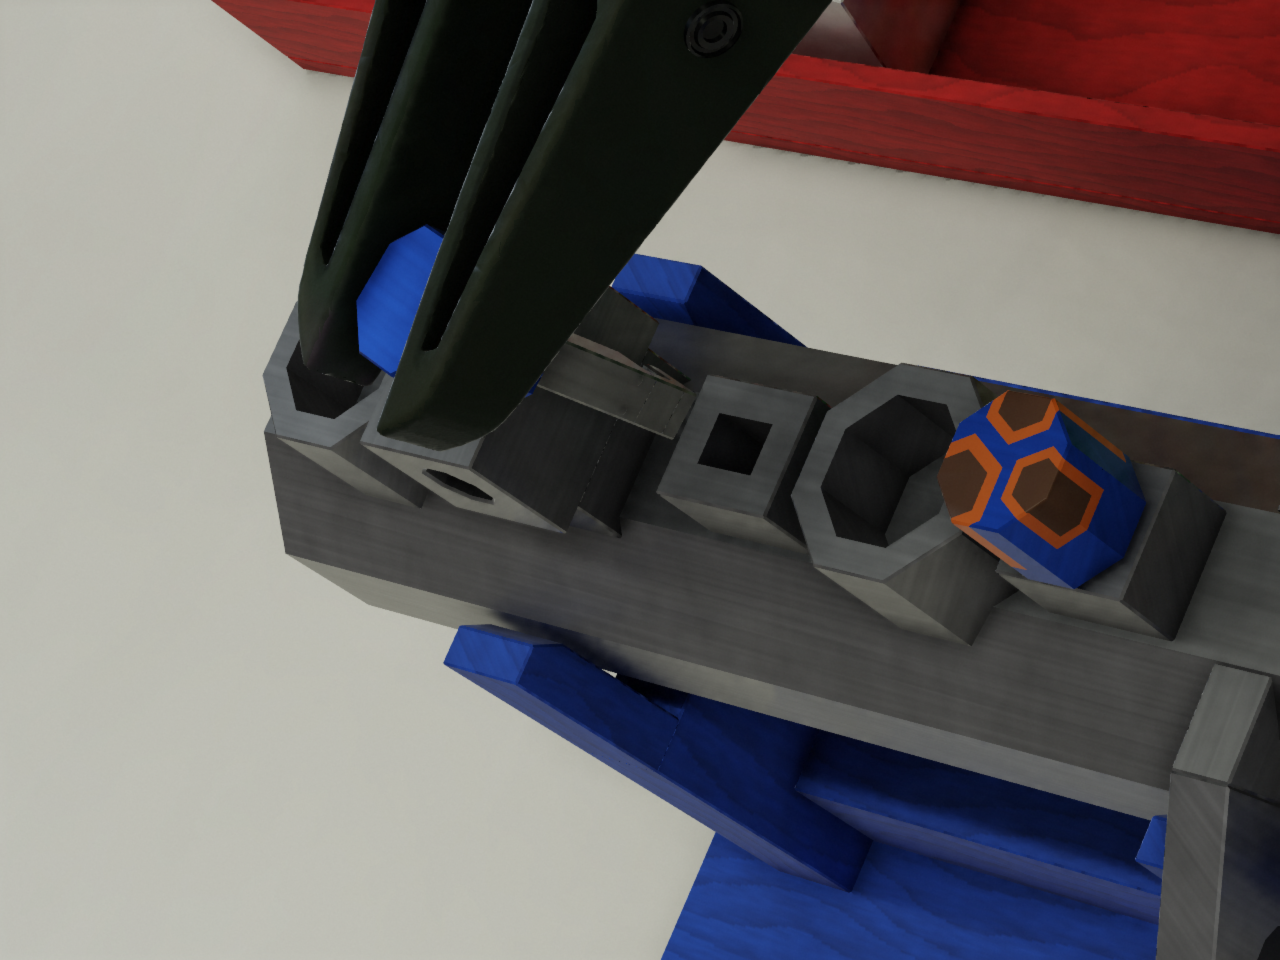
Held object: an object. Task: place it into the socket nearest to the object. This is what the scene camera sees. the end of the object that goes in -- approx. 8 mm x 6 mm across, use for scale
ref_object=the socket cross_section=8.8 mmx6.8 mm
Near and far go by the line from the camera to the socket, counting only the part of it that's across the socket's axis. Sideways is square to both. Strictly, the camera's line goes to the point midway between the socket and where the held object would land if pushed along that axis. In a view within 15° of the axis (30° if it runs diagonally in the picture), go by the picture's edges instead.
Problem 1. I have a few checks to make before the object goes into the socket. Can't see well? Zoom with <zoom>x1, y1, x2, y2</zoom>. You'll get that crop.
<zoom>530, 220, 900, 590</zoom>
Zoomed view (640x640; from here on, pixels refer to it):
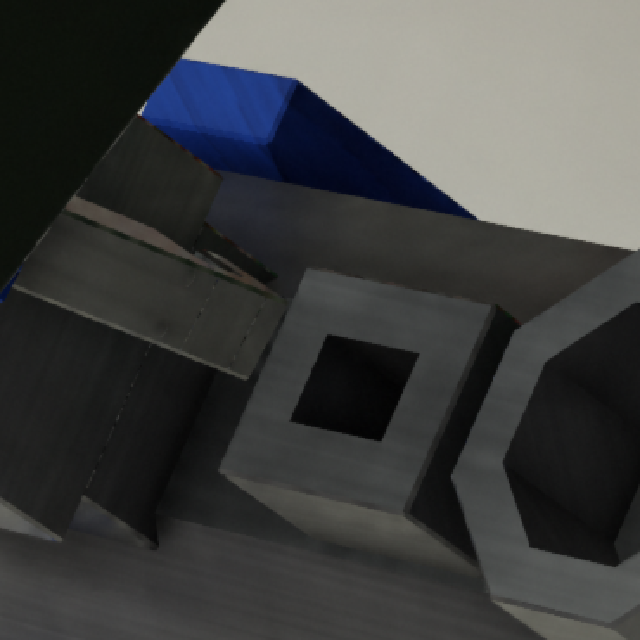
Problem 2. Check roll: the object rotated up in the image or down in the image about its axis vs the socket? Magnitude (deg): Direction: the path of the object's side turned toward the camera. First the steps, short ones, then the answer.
Across its leading end, its midline runs from (214, 358) to (257, 279)
Matched to the socket, that would run from (223, 362) to (249, 276)
So it's rolled about 16° down in the image
=> Down, 16°
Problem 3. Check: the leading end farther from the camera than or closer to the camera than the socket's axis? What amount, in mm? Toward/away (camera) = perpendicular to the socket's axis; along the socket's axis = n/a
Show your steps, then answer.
Leading end at (236, 319), socket at (354, 387)
Gap along the axis ≈ 15.4 mm
Pushed straight in, it lands at (368, 414)
Its miss has a component of 27.3 px closer to the camera
Scale that way ≈ 10.42 px/mm
Offset = 27.3 / 10.42 = 2.6 mm
=> Closer, 2.6 mm
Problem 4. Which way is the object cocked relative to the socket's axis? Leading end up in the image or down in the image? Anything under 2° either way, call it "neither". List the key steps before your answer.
Leading end at (236, 319)
10 mm back along its center line: (134, 277)
If it were straight, that would be at (147, 254)
The difference has a component of 26.3 px down in the image
At about 15.24 px/mm, that's 26.3 / 15.24 = 1.7 mm
Its rear end leans asin(1.7 / 10) = 10° that way, so its leading end points up in the image
=> Up
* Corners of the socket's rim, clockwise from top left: (327, 333), (420, 352), (381, 442), (288, 421)
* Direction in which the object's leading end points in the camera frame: [0.67, 0.26, 0.69]
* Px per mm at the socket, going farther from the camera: 10.4
